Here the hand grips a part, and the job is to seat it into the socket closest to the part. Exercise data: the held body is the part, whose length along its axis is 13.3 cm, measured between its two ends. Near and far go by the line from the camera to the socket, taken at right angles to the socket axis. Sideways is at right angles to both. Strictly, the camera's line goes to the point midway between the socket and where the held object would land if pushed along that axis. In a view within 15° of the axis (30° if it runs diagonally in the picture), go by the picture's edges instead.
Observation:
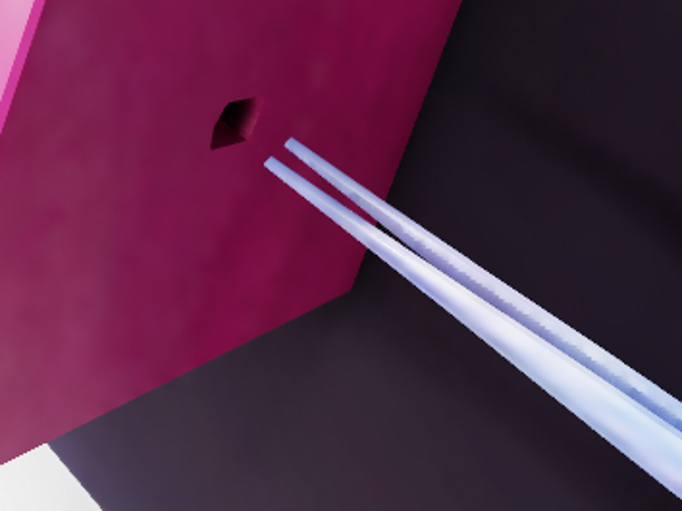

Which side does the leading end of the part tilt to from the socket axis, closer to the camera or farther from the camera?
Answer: Closer
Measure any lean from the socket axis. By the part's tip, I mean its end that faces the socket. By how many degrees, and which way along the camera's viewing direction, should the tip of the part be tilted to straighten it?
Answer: 10° away from the camera
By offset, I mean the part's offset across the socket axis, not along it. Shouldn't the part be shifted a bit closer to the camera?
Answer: No
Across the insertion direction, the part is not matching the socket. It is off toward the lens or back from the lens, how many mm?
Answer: Toward the lens, 5 mm.
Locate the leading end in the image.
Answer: (277, 151)
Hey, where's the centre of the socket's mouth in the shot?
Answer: (236, 122)
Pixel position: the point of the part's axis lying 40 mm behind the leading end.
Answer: (608, 399)
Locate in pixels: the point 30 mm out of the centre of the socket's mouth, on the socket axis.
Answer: (435, 280)
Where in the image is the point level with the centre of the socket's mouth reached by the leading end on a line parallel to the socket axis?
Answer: (218, 104)
